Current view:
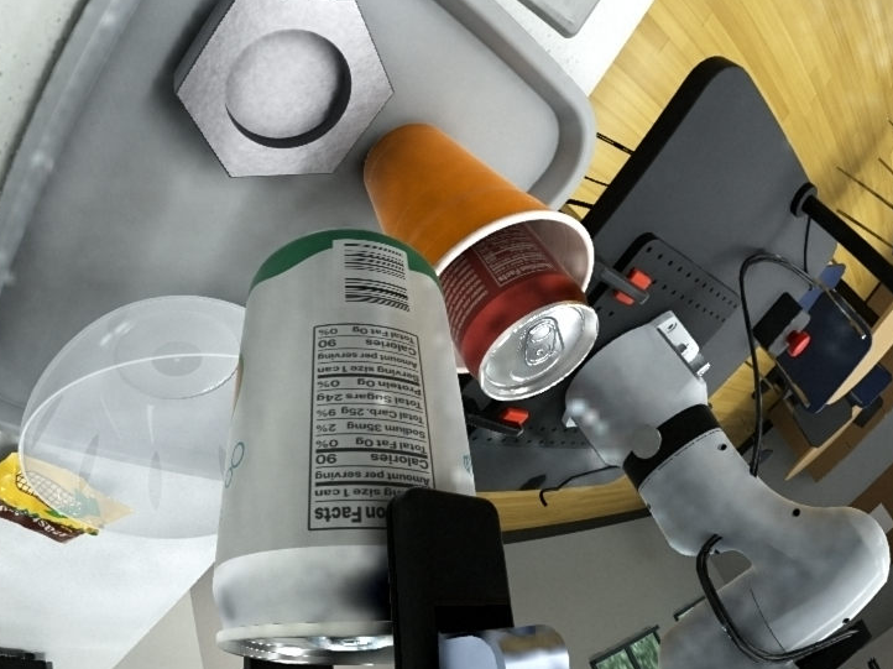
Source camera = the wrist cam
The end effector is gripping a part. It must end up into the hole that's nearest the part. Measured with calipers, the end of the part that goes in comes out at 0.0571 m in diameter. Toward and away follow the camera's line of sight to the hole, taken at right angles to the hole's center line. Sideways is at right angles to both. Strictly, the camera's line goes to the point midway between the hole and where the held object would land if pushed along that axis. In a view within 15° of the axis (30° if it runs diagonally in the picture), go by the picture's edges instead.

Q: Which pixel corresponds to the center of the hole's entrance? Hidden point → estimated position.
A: x=289, y=91
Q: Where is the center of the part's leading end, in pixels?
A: x=345, y=284
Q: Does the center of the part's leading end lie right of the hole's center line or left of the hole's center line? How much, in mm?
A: Left, 11 mm
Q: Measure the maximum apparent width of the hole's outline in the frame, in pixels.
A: 130 px
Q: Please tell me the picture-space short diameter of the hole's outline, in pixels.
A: 116 px
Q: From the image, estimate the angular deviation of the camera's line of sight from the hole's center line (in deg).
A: 24.0°
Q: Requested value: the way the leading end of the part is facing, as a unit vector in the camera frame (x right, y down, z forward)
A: [0.00, -0.68, 0.73]
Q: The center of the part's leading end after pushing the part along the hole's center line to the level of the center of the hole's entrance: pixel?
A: x=278, y=126
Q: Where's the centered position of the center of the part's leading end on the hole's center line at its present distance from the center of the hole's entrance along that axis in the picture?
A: x=365, y=236
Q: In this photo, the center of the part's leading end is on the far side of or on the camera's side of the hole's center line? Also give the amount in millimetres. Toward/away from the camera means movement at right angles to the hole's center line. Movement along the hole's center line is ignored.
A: Far side, 14 mm
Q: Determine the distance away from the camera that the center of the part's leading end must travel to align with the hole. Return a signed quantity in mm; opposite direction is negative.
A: -14
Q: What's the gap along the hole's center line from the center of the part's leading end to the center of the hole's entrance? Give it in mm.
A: 114 mm
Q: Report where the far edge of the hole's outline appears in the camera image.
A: x=312, y=141
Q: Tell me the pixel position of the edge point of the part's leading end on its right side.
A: x=420, y=264
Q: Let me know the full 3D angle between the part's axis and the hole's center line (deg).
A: 15.5°
